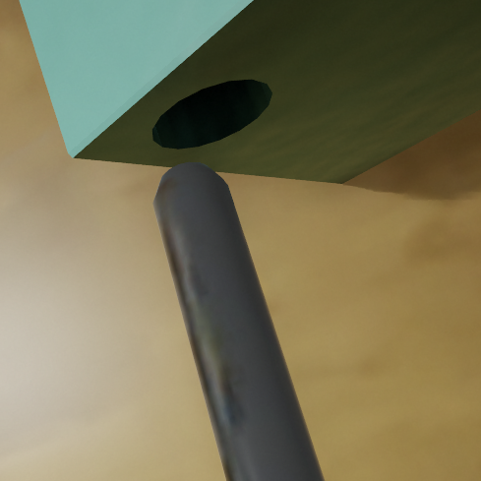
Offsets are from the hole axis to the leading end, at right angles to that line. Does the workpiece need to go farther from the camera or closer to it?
Farther from the camera, by 5 mm.
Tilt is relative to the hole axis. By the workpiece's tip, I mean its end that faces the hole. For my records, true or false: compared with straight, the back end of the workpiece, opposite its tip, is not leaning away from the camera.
True
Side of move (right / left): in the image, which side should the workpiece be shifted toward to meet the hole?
Right
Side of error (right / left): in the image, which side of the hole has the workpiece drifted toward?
Left
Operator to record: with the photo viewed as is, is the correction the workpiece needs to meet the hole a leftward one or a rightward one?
Rightward
